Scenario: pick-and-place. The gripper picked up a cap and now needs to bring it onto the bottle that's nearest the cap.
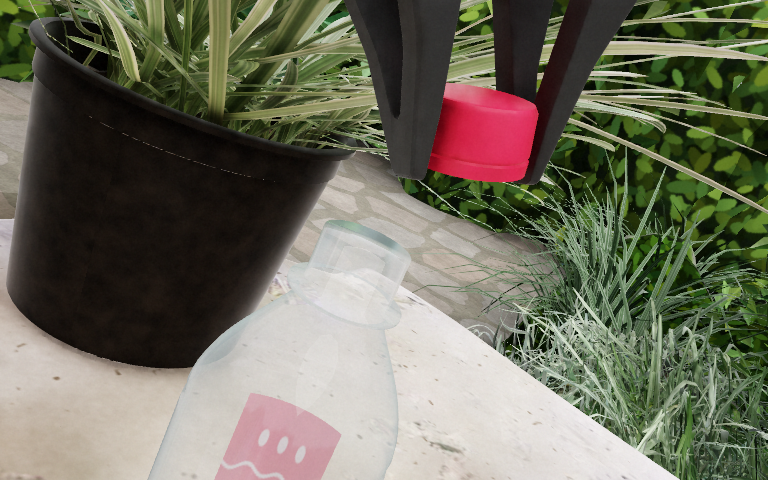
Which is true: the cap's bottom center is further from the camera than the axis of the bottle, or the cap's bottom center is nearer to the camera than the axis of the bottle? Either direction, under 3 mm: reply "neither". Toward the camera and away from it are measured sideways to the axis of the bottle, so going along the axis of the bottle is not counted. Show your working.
Bottom at (465, 162), bottle at (368, 241)
Gap along the axis ≈ 28.7 mm
Pushed straight on, it lands at (420, 257)
Its miss has a component of 7.4 px further from the camera
Scale that way ≈ 1.08 px/mm
Offset = 7.4 / 1.08 = 6.9 mm
So: further
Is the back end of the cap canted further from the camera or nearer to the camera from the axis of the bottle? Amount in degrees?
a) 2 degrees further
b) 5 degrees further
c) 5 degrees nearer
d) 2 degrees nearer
c
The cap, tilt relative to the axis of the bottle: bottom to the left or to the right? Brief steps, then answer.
Bottom at (465, 162)
10 mm back along its center line: (472, 125)
If it were straight, that would be at (481, 127)
The difference has a component of 8.8 px to the left
At about 3.87 px/mm, that's 8.8 / 3.87 = 2.3 mm
Its back end leans asin(2.3 / 10) = 13° that way, so its bottom points to the right
So: right
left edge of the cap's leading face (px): (405, 150)
